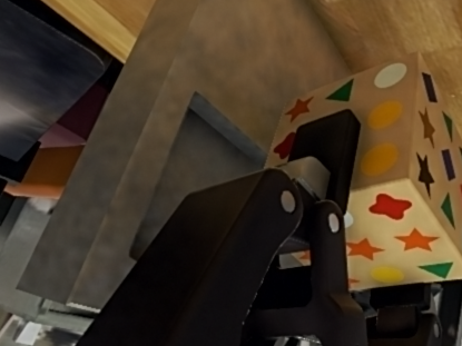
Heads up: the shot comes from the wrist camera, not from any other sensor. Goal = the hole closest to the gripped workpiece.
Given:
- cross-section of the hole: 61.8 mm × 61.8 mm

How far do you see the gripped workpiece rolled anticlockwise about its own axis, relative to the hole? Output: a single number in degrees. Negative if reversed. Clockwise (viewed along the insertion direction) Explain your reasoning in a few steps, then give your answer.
Across its leading end, its midline runs from [293, 258] to [320, 147]
Matched to the hole, that would run from [302, 265] to [312, 139]
So it's rolled about 12° clockwise
Answer: -12
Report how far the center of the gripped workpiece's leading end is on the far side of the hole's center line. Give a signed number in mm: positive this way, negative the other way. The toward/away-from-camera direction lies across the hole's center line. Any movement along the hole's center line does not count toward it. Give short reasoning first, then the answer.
Leading end at [307, 198], hole at [221, 205]
Gap along the axis ≈ 22.4 mm
Pushed straight in, it lands at [264, 195]
Its miss has a component of 41.5 px further from the camera
Scale that way ≈ 1.61 px/mm
Offset = 41.5 / 1.61 = 25.8 mm
Answer: 25.8
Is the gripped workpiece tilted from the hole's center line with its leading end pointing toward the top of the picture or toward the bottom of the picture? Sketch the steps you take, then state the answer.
Leading end at [307, 198]
50 mm back along its center line: [426, 169]
If it were straight, that would be at [429, 205]
The difference has a component of 35.3 px toward the top of the picture
At about 2.89 px/mm, that's 35.3 / 2.89 = 12.2 mm
Its back end leans asin(12.2 / 50) = 14° that way, so its leading end points toward the bottom of the picture
Answer: Down
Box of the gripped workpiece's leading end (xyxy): [245, 102, 350, 292]
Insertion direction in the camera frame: [-0.85, -0.05, 0.52]
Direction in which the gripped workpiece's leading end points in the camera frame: [-0.83, 0.19, 0.53]
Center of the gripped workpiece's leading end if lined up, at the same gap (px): [268, 208]
